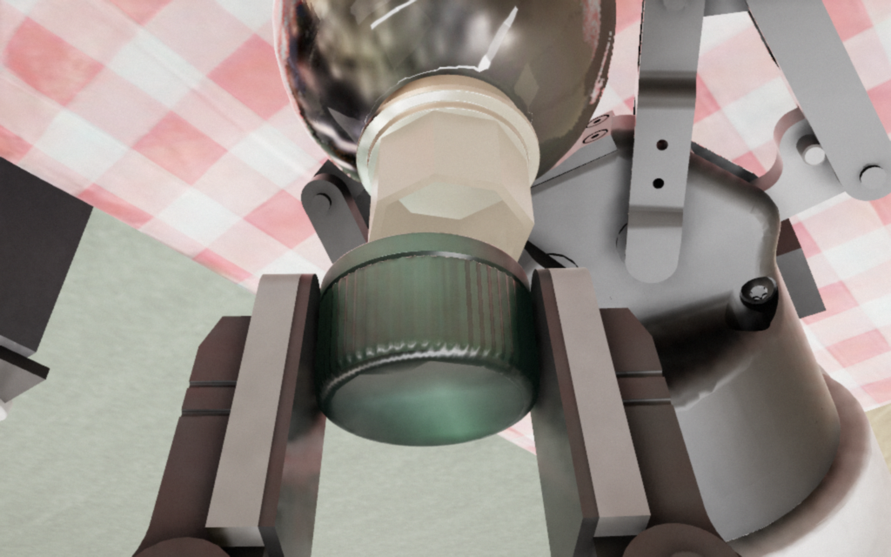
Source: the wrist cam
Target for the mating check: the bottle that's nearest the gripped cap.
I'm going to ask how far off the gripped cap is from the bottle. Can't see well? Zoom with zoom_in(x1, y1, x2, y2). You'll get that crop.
zoom_in(210, 80, 630, 500)
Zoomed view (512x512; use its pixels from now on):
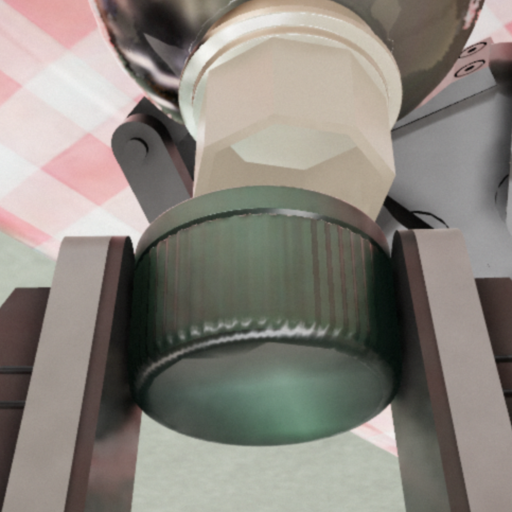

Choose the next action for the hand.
Swing the gripped cap's back end 5° to the near side, pivoting on its leading end. Shift the gripped cap 3.6 mm right and 4.0 mm to the near side. Then slide it straight on.

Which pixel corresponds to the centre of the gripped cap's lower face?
(262, 262)

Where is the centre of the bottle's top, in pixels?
(292, 188)

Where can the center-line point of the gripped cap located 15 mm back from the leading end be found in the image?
(265, 377)

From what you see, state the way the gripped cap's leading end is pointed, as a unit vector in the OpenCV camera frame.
[-0.03, -0.82, 0.57]

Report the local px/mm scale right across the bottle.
8.4

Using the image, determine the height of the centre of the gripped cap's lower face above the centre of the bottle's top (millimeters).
8.0 mm

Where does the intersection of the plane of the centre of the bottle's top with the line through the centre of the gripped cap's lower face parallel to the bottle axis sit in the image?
(263, 211)
